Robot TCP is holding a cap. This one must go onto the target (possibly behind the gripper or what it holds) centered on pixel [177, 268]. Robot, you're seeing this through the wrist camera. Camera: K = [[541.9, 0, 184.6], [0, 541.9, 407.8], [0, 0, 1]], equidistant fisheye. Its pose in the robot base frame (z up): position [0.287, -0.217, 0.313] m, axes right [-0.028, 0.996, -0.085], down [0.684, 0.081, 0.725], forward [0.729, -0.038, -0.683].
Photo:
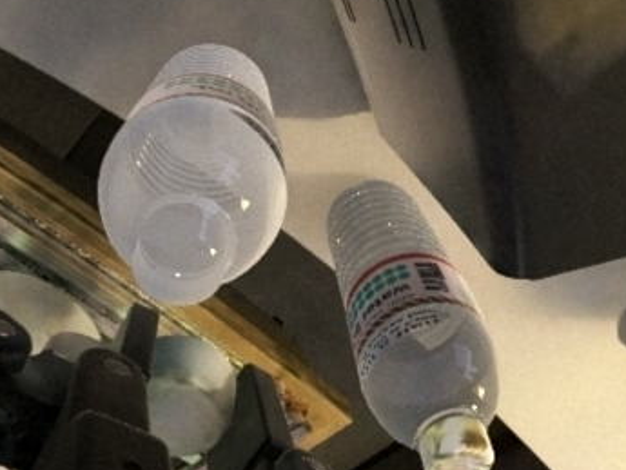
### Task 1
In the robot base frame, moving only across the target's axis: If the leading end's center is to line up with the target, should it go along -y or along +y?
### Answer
-y
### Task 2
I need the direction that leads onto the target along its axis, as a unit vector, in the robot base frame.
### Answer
[0.00, 0.00, -1.00]
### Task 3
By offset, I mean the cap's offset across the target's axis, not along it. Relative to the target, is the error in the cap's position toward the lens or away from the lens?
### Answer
Away from the lens
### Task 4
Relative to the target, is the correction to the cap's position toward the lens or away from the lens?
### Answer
Toward the lens
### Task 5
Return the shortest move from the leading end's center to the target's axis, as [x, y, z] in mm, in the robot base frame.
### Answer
[-17.5, -3.4, 0.0]
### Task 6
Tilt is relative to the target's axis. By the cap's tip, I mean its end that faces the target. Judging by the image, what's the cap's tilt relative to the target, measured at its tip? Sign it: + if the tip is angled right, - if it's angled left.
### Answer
4.4°
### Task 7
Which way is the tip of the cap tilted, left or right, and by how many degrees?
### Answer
Right, 4.4 degrees
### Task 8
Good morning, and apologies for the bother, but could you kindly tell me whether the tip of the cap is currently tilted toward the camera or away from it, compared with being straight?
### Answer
Away
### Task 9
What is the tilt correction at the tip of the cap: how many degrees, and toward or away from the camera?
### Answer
4.6° toward the camera
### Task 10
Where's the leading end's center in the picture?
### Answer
(181, 381)
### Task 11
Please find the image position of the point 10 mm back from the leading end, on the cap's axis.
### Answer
(174, 407)
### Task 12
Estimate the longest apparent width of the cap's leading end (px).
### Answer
110
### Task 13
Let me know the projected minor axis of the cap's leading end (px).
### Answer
85
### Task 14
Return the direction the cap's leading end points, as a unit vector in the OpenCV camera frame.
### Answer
[0.15, -0.66, 0.74]
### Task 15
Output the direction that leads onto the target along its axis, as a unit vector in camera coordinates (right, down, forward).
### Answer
[0.09, -0.73, 0.68]
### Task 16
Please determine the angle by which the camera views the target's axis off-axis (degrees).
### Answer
32.4
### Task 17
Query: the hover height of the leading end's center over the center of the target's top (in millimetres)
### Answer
23.5
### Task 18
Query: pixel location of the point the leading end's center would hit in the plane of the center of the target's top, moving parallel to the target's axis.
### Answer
(188, 322)
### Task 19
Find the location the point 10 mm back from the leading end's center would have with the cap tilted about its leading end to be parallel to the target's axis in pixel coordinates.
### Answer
(177, 410)
